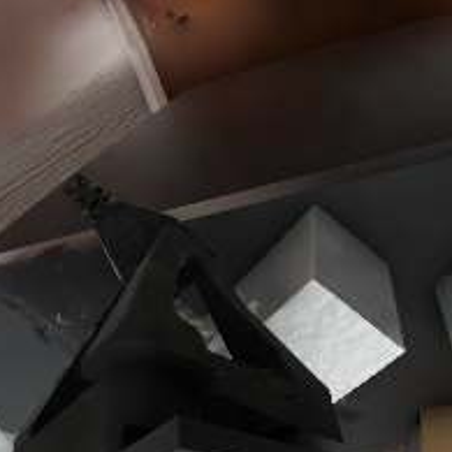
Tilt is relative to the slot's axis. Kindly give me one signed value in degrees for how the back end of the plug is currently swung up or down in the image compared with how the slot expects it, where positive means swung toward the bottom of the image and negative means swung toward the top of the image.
-5°
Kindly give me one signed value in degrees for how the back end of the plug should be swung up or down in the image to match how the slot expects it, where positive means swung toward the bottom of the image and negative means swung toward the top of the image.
+5°
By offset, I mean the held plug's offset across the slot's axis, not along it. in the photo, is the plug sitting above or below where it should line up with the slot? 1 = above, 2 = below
1
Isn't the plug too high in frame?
Yes
